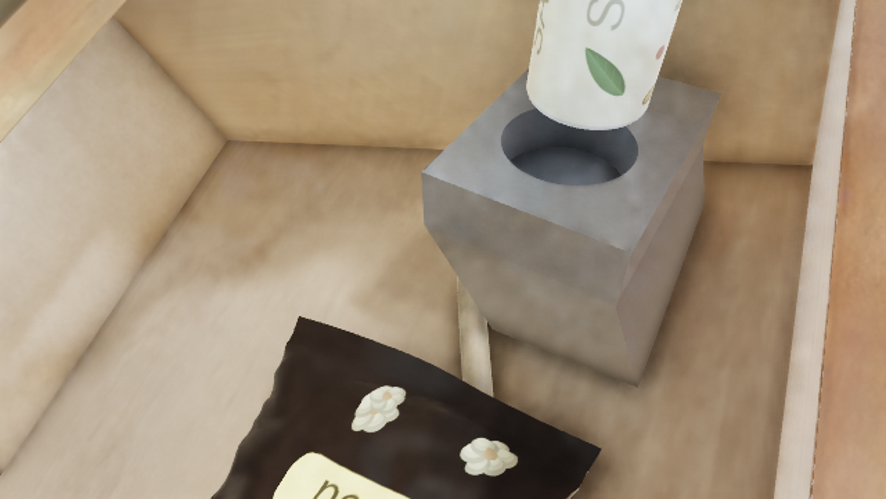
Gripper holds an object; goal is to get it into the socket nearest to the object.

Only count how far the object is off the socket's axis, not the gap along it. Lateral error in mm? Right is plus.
3.0 mm

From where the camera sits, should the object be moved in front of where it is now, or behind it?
in front

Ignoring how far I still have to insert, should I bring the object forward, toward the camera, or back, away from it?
I should bring it forward.

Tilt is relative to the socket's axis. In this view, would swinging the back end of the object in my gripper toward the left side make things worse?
No

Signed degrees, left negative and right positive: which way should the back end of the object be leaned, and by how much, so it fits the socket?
-3°
